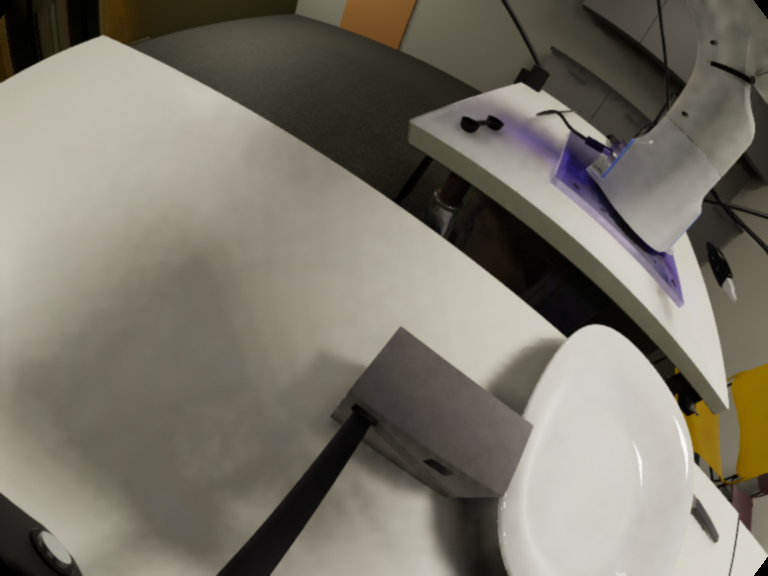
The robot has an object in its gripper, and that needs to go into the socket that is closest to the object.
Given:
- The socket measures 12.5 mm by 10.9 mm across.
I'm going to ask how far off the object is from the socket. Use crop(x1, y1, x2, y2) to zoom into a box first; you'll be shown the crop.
crop(300, 380, 420, 500)
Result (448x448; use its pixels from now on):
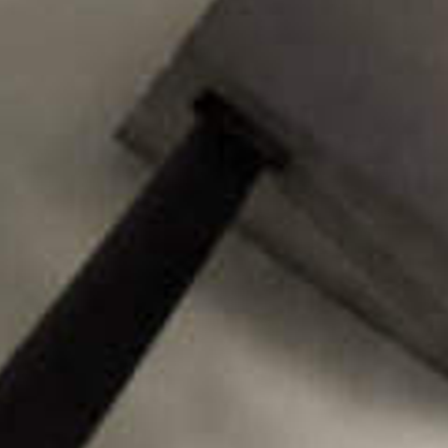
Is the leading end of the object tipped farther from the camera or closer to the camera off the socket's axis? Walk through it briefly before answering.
If it were straight, the object would be seen about 74° from end-on
It's seen about 53° from end-on
Its rear end leans 74 - 53 = 21° closer to the camera, so its leading end points farther from the camera
Answer: farther
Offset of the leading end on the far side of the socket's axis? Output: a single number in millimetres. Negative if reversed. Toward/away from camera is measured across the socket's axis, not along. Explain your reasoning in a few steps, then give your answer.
Leading end at [226, 150], socket at [244, 133]
Gap along the axis ≈ 3.3 mm
Pushed straight in, it lands at [244, 126]
Its miss has a component of 5.3 px closer to the camera
Scale that way ≈ 2.78 px/mm
Offset = 5.3 / 2.78 = 1.9 mm
Answer: -1.9
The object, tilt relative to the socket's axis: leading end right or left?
left
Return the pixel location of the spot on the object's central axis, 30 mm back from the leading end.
[75, 359]
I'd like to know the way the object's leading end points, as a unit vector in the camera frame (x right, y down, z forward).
[0.39, -0.35, 0.85]
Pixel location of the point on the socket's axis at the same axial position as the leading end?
[226, 156]
